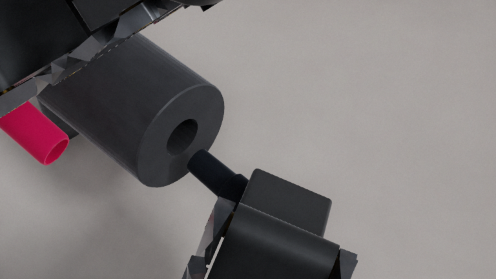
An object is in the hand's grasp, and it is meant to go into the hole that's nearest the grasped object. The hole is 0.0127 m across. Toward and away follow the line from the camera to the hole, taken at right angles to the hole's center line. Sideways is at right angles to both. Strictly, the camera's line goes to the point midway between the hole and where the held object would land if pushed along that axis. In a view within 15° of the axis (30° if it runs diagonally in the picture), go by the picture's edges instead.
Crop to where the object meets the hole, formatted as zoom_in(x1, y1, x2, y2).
zoom_in(140, 110, 270, 240)
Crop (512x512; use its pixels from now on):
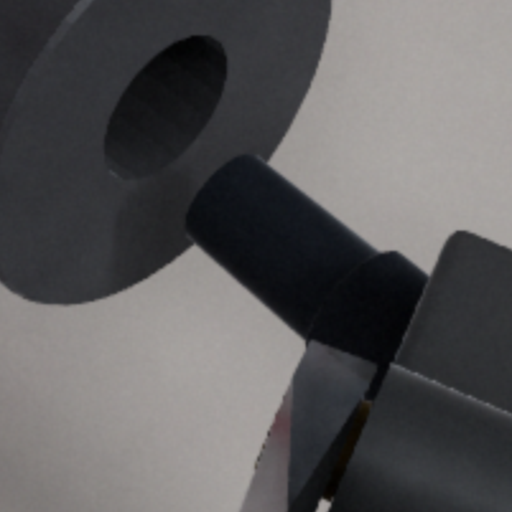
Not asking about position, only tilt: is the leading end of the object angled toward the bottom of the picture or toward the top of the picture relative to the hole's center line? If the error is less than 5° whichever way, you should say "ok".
ok
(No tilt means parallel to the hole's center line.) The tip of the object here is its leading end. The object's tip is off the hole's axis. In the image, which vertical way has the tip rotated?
Up
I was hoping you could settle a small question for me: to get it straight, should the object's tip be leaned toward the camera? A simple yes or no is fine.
No
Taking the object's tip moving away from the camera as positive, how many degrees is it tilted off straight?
-3.8°
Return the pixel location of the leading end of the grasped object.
(223, 197)
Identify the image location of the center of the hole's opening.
(166, 108)
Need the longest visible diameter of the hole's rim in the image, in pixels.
169 px
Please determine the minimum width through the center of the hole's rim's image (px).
86 px
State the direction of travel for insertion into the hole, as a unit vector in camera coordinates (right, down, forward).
[-0.72, -0.52, 0.47]
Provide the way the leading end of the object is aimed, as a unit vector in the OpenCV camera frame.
[-0.71, -0.57, 0.41]
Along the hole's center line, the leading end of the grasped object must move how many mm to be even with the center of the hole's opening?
8.1 mm
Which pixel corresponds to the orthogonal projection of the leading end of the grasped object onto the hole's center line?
(242, 164)
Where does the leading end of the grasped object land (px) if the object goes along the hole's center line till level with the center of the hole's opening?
(147, 140)
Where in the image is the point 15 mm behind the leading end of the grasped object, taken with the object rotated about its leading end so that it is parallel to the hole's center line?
(367, 305)
